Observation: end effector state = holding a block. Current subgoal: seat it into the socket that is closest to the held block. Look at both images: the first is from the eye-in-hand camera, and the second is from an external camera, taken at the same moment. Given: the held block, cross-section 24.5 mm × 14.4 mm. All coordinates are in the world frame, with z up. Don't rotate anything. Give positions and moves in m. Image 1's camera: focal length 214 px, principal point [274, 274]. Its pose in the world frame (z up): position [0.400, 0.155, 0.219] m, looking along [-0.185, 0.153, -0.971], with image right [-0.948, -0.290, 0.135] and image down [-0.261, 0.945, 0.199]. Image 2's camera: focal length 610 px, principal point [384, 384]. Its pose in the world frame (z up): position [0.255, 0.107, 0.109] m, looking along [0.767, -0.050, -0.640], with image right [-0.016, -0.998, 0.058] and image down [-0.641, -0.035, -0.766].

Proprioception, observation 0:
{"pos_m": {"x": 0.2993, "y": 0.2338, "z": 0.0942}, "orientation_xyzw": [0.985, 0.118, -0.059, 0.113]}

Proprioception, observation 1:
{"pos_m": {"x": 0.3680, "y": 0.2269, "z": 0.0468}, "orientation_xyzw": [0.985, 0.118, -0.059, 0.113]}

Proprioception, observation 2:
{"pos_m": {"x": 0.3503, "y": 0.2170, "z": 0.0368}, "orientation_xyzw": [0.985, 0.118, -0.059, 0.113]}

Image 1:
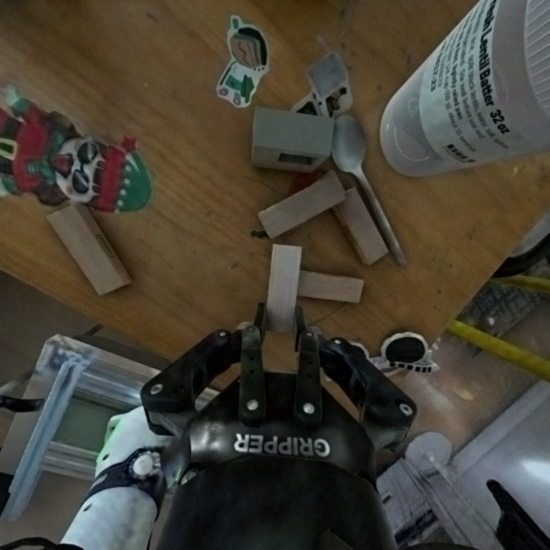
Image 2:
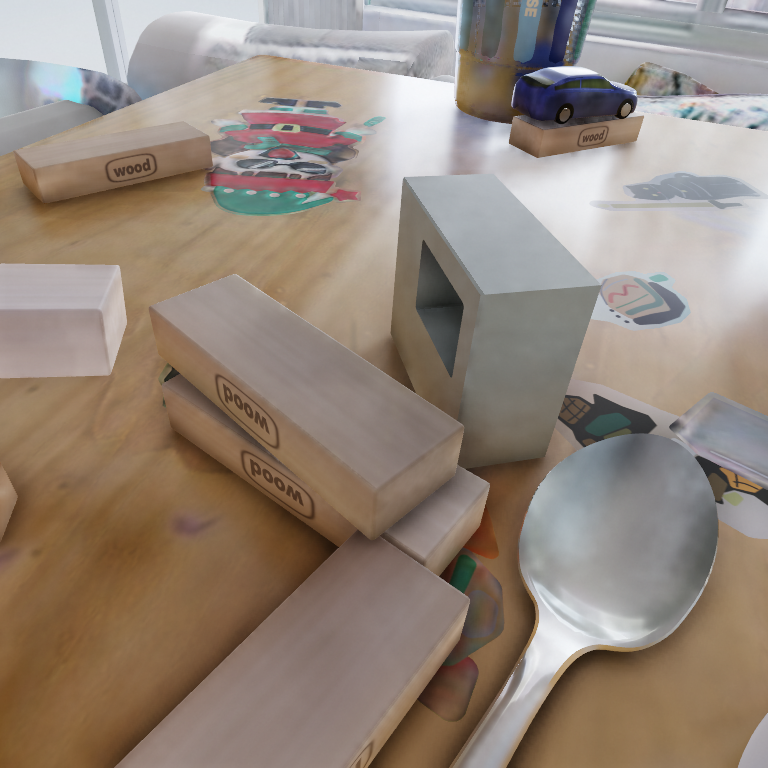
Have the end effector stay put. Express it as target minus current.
{"x": 0.0000, "y": 0.0000, "z": 0.0000}
